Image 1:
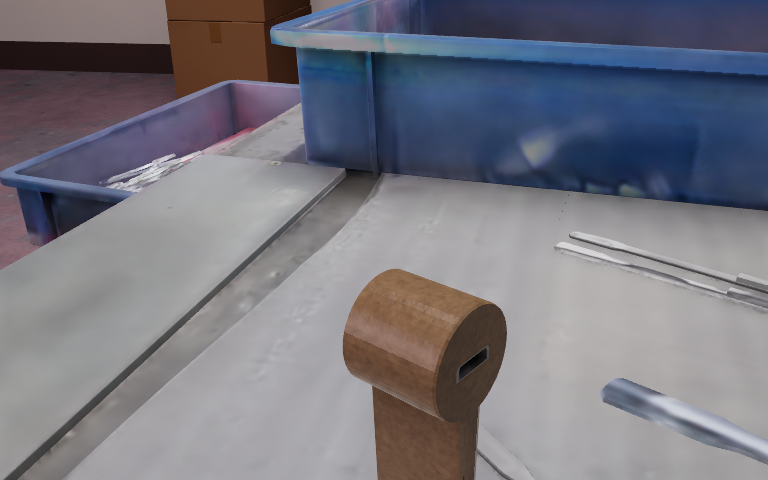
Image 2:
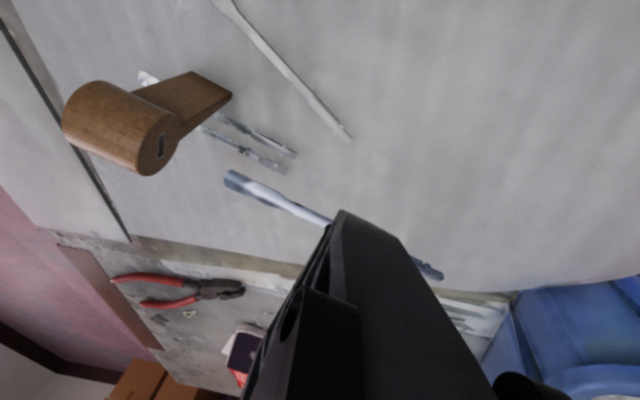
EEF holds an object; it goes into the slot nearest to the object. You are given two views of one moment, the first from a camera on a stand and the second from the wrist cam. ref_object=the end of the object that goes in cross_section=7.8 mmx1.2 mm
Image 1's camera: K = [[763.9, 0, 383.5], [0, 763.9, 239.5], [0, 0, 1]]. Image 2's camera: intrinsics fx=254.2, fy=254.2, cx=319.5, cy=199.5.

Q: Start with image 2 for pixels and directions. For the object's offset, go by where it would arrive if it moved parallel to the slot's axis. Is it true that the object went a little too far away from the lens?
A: No
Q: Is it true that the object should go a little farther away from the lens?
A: Yes
